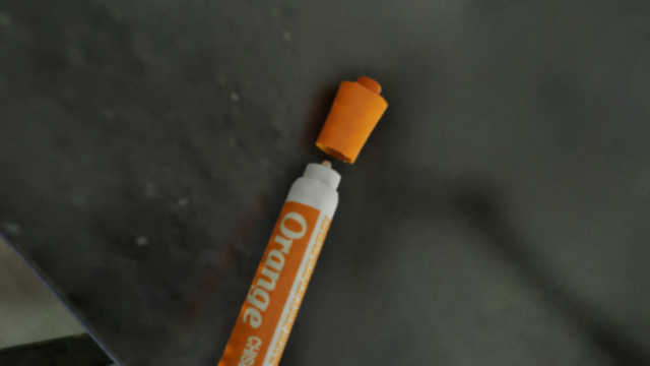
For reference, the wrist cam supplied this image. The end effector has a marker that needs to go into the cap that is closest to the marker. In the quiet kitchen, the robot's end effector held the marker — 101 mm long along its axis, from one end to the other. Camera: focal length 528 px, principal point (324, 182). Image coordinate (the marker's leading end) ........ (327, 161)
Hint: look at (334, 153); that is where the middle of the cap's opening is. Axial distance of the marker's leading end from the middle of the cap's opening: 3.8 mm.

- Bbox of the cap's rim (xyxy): [317, 143, 351, 162]
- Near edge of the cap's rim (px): (335, 150)
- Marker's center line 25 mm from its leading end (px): (302, 226)
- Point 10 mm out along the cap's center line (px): (321, 178)
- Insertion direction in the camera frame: [0.45, -0.89, 0.11]
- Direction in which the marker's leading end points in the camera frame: [0.34, -0.89, 0.31]
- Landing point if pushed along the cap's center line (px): (332, 151)
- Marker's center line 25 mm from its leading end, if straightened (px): (295, 225)

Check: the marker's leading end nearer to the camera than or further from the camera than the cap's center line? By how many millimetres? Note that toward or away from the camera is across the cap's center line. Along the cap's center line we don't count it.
Nearer, 1 mm

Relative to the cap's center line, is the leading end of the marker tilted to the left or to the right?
Left

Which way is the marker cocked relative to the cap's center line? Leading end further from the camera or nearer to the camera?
Further

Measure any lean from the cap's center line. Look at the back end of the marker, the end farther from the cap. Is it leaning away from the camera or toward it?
Toward it
